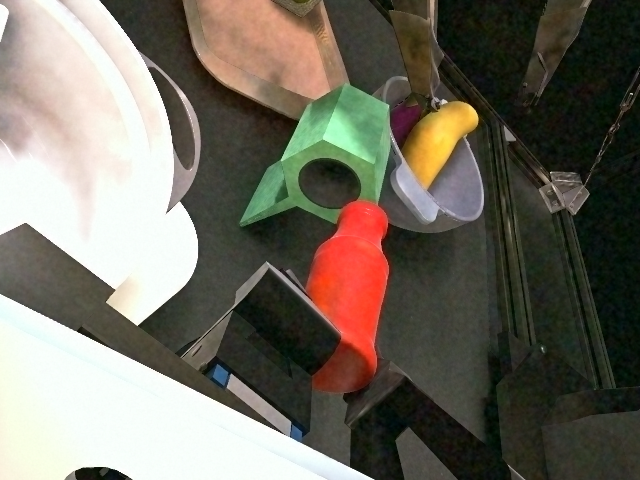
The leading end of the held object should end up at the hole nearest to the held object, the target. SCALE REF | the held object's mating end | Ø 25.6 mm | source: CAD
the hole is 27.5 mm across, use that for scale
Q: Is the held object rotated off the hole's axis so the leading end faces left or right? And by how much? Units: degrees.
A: Right, 1°
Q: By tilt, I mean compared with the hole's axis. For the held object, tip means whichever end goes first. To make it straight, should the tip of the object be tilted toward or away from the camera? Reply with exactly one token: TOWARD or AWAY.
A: TOWARD
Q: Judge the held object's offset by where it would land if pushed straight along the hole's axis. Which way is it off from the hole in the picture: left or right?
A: Right
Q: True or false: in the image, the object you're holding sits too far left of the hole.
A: False
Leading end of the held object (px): (363, 219)
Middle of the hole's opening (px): (329, 184)
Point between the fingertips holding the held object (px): (326, 323)
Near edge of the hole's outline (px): (335, 161)
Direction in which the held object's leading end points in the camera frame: [0.23, -0.63, 0.74]
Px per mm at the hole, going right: 2.2
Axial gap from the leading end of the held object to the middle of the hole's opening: 20 mm
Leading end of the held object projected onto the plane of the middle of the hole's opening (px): (370, 190)
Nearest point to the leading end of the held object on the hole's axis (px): (319, 212)
